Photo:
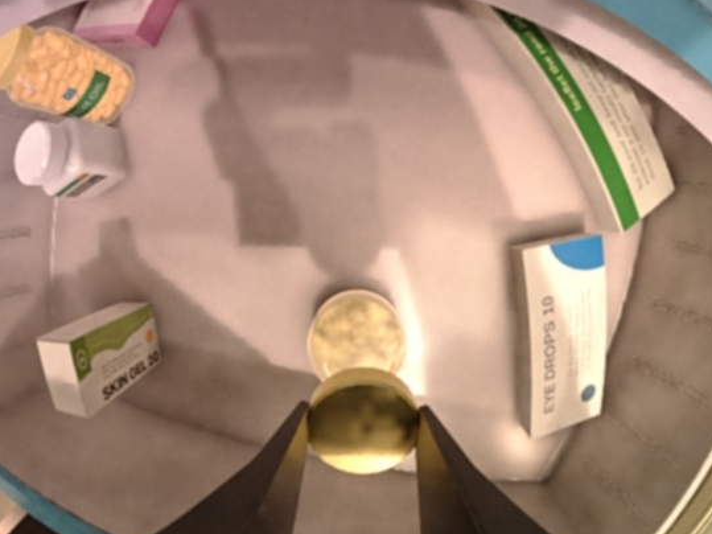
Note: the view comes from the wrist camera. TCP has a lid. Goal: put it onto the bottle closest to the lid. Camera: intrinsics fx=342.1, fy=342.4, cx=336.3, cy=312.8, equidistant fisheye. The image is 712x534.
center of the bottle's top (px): (357, 368)
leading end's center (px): (363, 415)
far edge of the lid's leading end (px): (362, 456)
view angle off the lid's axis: 33°
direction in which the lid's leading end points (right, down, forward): [0.07, -0.28, 0.96]
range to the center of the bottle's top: 14.0 cm
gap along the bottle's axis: 28.2 mm
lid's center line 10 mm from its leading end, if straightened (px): (363, 432)
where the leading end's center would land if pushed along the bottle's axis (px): (362, 379)
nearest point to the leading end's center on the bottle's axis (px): (356, 403)
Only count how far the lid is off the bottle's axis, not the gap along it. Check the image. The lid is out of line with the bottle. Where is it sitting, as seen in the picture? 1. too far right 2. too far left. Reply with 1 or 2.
1
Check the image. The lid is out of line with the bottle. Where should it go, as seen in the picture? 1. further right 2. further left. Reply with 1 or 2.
2
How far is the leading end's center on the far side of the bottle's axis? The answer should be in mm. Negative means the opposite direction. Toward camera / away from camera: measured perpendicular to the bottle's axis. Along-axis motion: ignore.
4.8
